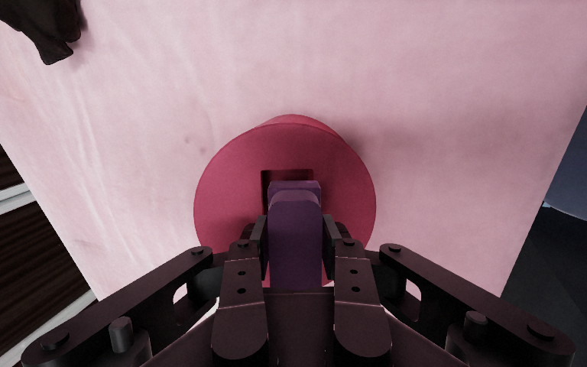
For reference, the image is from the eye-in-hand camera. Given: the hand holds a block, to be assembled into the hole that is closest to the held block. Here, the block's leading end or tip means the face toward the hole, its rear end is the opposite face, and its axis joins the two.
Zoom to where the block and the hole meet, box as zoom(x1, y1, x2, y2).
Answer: zoom(160, 110, 350, 300)
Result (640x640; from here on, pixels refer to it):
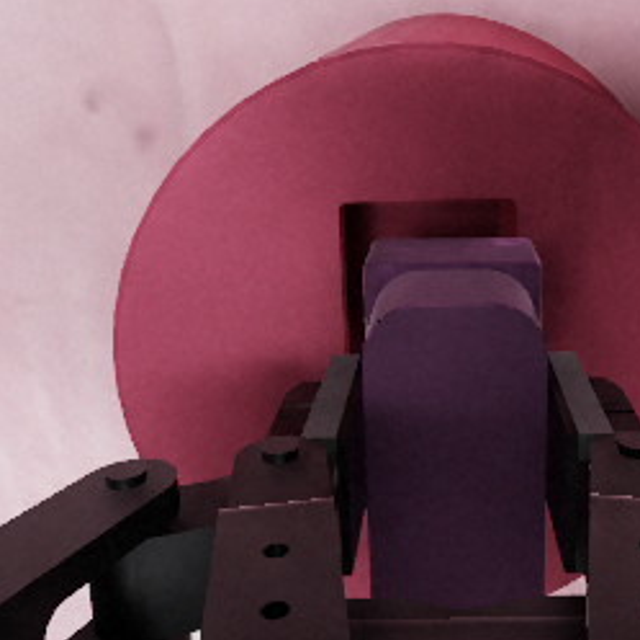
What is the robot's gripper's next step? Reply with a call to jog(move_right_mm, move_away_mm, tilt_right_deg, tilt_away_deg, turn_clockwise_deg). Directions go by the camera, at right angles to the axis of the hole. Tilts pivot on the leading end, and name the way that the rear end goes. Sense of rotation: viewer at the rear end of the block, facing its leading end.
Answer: jog(-3.1, -6.0, 5, 2, 0)
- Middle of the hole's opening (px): (431, 360)
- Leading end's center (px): (453, 389)
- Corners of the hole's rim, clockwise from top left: (338, 202), (517, 197), (514, 500), (351, 510)
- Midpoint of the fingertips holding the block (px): (454, 417)
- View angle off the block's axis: 23 deg
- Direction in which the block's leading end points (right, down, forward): [-0.01, -0.23, 0.97]
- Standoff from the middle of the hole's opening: 2.8 mm
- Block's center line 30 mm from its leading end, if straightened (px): (470, 461)
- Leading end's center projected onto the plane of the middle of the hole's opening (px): (451, 383)
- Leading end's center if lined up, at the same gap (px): (432, 365)
